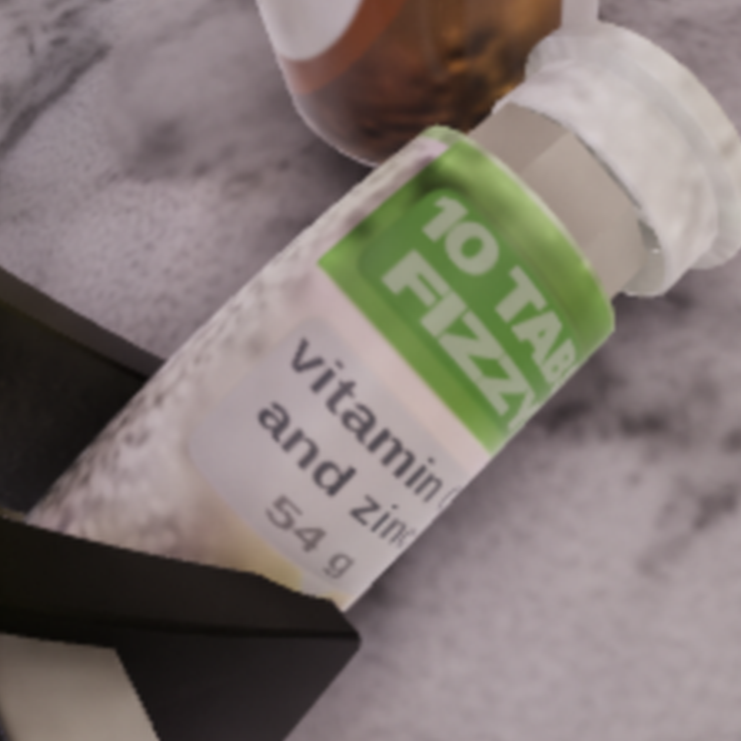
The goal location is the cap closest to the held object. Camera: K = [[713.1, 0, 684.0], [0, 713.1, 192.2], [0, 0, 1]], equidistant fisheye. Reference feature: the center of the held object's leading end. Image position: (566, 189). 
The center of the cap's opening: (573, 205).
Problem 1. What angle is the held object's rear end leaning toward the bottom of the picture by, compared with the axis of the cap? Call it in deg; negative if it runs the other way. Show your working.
Leading end at (566, 189)
50 mm back along its center line: (226, 514)
If it were straight, that would be at (222, 511)
The difference has a component of 4.5 px toward the bottom of the picture
At about 10.46 px/mm, that's 4.5 / 10.46 = 0.4 mm
Its rear end leans asin(0.4 / 50) = 0° that way
=> 0
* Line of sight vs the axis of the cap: 68 degrees
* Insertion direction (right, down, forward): [0.62, -0.61, 0.49]
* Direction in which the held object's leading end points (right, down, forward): [0.62, -0.62, 0.48]
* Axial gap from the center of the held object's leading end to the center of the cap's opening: 0.2 mm
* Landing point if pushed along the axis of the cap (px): (567, 188)
